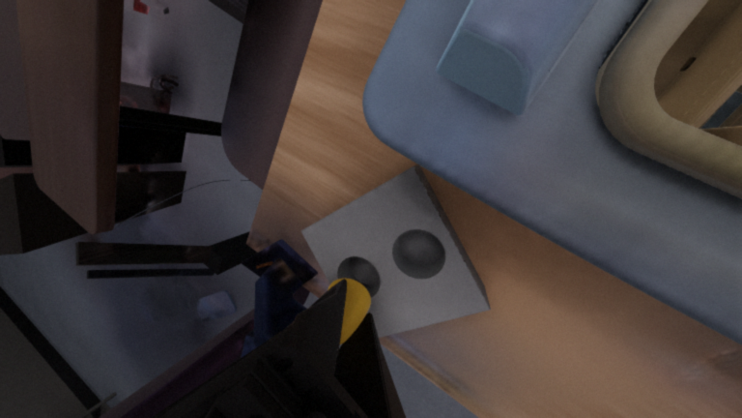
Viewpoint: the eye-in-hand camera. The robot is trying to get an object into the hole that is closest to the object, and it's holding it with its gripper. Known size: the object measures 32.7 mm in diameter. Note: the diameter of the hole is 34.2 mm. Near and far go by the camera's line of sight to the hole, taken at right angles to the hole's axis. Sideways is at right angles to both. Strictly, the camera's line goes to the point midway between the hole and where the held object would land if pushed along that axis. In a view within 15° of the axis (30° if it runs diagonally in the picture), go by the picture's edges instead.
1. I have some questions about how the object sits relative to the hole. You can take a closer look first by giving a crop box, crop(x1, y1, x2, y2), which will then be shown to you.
crop(310, 250, 420, 360)
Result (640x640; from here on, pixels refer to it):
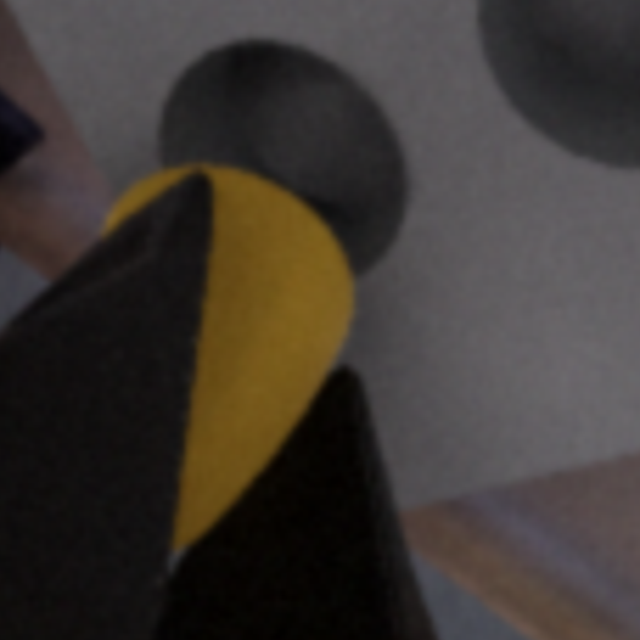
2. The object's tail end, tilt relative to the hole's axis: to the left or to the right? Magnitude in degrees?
9.9° right
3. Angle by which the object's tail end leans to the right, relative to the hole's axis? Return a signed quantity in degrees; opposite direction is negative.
9.9
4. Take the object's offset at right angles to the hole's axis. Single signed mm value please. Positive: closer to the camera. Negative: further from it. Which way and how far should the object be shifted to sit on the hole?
11.9
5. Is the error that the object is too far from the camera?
Yes
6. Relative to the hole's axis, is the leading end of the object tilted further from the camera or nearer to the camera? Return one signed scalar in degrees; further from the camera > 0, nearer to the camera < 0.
-1.3
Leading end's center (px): (226, 273)
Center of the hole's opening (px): (279, 166)
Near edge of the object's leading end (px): (292, 190)
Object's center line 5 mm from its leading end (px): (214, 302)
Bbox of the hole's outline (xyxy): [158, 40, 407, 289]
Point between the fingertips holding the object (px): (244, 311)
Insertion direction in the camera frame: [0.33, -0.20, 0.92]
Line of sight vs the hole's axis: 36.9°
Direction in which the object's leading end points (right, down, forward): [0.21, -0.32, 0.93]
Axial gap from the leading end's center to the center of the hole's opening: 7.4 mm
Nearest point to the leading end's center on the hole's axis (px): (255, 196)
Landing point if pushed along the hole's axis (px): (250, 241)
